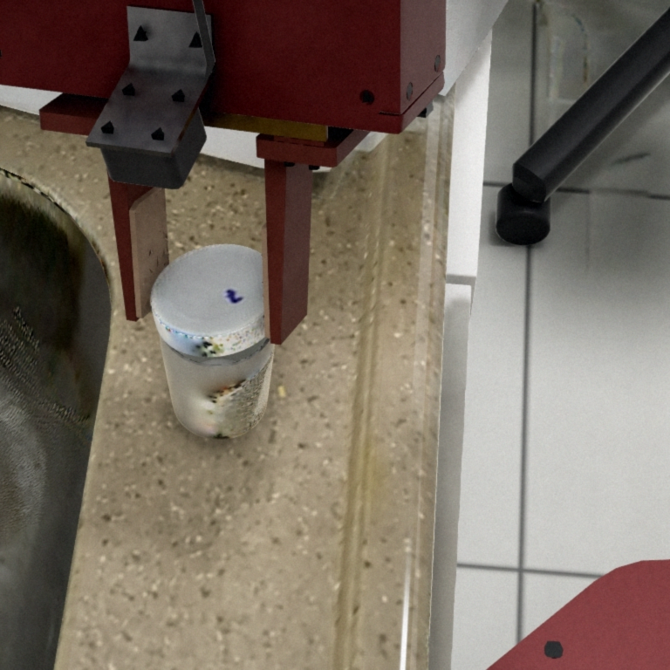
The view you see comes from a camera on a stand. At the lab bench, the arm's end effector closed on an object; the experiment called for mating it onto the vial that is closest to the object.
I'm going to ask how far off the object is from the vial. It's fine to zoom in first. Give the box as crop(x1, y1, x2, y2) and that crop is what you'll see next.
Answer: crop(110, 210, 340, 440)
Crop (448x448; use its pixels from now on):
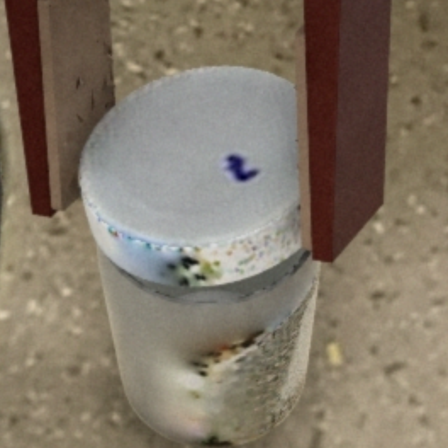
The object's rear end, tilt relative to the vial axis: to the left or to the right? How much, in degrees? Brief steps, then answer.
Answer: Bottom at (212, 194)
10 mm back along its center line: (202, 152)
If it were straight, that would be at (211, 159)
The difference has a component of 9.3 px to the left
At about 6.01 px/mm, that's 9.3 / 6.01 = 1.5 mm
Its rear end leans asin(1.5 / 10) = 9° that way, so its bottom points to the right
Answer: 9° left
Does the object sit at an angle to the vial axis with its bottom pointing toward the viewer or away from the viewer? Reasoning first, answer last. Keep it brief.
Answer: If it were straight, the object would be seen about 35° from end-on
It's seen about 45° from end-on
Its rear end leans 45 - 35 = 10° away from the viewer, so its bottom points toward the viewer
Answer: Toward
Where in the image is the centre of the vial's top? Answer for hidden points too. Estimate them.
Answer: (208, 209)
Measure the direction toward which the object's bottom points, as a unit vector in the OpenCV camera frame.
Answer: [0.14, 0.68, 0.72]
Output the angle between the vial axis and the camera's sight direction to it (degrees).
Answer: 35
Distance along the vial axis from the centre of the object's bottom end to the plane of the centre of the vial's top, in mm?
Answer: 5.4 mm
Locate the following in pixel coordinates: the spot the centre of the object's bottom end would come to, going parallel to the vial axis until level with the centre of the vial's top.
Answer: (213, 212)
